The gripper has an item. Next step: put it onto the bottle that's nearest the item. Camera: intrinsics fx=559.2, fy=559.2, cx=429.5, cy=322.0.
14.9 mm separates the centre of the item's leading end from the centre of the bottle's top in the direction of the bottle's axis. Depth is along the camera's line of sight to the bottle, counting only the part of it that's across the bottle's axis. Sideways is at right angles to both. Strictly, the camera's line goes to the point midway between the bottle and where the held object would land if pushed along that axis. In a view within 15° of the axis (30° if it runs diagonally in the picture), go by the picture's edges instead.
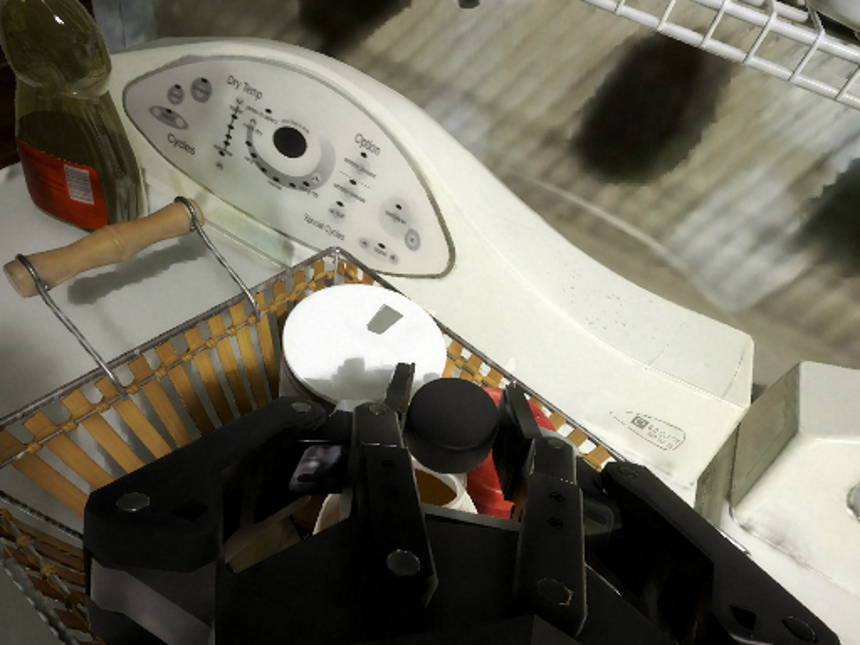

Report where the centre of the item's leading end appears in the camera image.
(448, 435)
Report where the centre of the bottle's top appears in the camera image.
(430, 473)
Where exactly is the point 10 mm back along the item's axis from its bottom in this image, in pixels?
(453, 417)
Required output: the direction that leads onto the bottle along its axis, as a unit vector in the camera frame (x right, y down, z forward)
[-0.25, 0.68, 0.69]
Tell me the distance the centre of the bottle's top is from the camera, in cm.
19.8 cm
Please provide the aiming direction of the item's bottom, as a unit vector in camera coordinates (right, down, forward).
[-0.15, 0.71, 0.69]
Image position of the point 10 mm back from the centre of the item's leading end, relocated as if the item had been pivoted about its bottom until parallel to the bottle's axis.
(456, 418)
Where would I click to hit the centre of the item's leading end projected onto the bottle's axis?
(441, 451)
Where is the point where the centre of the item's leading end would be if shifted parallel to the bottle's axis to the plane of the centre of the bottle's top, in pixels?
(436, 458)
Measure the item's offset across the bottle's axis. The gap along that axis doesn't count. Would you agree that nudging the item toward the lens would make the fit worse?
No
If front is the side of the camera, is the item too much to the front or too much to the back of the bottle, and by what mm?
Too much to the back, 6.8 mm.
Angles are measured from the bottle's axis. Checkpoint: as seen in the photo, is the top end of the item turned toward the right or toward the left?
left
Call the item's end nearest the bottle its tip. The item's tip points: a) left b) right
b
